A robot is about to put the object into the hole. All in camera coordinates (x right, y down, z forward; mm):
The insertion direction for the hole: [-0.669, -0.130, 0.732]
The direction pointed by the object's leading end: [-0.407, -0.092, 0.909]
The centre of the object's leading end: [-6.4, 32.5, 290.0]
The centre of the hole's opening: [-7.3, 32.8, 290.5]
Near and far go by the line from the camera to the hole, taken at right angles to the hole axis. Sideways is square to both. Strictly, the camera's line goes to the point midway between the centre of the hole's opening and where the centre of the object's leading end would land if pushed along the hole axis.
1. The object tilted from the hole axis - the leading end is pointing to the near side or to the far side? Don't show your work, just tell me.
Far side

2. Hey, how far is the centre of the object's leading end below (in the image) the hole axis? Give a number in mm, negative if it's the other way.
-0.5

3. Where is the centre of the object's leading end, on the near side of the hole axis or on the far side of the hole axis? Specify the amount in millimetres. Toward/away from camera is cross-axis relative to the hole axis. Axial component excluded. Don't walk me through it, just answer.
Far side, 0.2 mm
